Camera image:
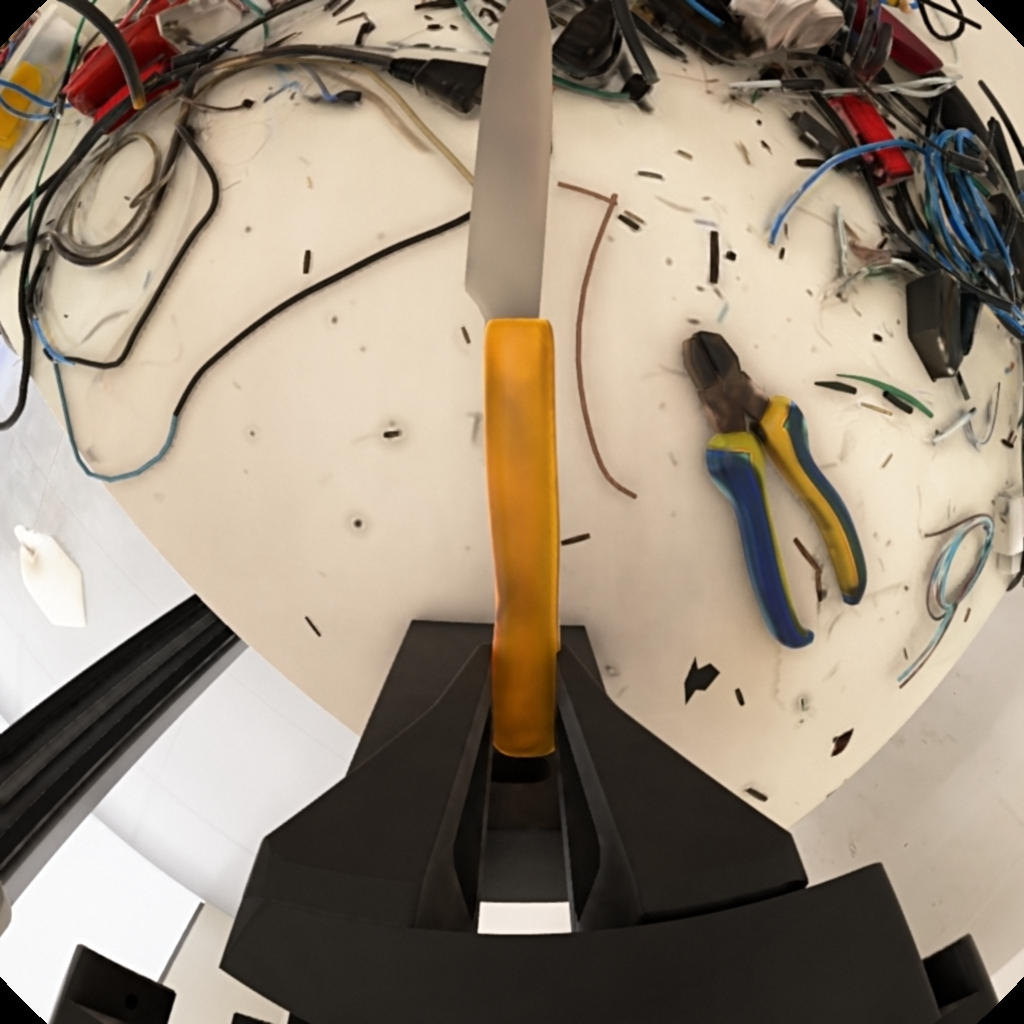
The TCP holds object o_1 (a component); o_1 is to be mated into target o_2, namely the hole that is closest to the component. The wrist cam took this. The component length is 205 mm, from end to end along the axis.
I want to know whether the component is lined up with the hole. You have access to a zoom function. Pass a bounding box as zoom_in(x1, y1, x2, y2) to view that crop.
zoom_in(300, 480, 670, 850)
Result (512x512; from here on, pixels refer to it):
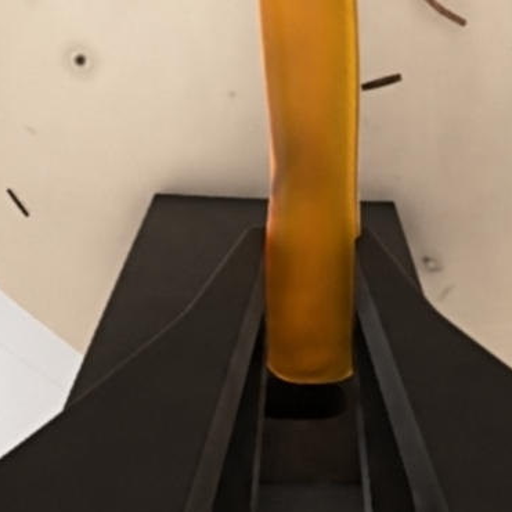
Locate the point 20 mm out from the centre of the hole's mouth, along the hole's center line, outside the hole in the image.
[298, 316]
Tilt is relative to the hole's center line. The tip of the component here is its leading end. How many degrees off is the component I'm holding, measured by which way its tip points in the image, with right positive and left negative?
3.0°
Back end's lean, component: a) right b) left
b
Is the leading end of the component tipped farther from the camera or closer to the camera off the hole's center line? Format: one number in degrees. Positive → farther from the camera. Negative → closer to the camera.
0.3
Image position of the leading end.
[312, 373]
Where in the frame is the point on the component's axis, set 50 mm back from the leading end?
[311, 127]
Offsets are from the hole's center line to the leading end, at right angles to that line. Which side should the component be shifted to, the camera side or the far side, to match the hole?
The camera side, 2 mm.
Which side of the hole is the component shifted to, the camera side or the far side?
The far side, 2 mm.
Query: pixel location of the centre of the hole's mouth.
[294, 398]
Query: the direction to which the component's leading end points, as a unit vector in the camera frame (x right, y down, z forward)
[0.02, 0.97, 0.22]
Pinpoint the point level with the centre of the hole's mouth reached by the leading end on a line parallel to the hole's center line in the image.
[311, 391]
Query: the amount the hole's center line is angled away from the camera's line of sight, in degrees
46.6°
